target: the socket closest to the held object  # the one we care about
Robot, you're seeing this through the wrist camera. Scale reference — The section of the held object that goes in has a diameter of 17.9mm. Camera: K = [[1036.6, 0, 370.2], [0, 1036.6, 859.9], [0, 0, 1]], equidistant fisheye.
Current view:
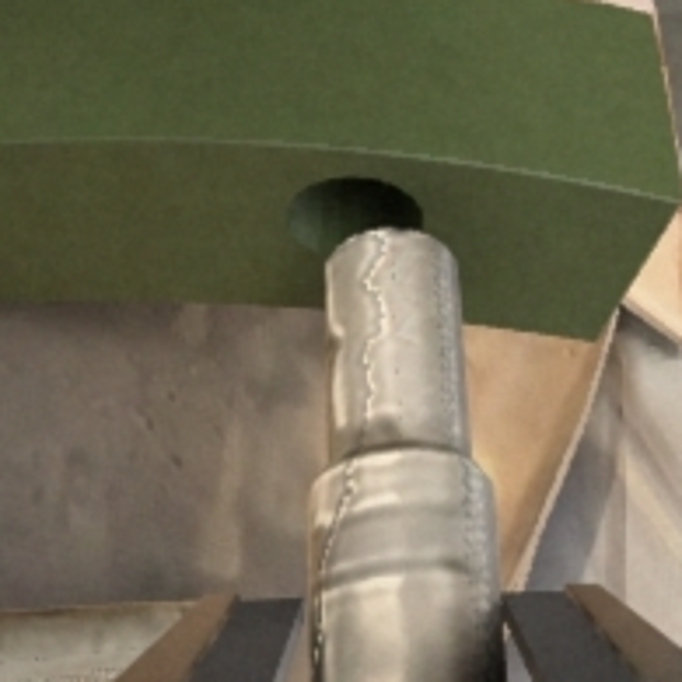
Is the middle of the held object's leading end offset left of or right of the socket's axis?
Right
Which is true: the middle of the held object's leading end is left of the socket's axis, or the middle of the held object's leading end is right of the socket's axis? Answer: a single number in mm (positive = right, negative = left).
+5.2
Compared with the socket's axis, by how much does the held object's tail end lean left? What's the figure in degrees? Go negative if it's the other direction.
-4
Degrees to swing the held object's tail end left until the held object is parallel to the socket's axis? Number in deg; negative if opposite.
+4
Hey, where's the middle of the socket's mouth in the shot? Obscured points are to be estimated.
(354, 220)
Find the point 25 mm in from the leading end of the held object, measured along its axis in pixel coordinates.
(398, 420)
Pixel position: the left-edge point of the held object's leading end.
(324, 267)
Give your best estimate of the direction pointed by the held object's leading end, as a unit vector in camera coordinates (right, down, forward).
[-0.03, -1.00, 0.09]
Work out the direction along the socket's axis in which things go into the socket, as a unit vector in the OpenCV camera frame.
[0.03, -1.00, 0.08]
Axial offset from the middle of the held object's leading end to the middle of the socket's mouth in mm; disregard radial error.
8.5 mm
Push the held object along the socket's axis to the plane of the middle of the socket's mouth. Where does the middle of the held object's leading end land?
(392, 221)
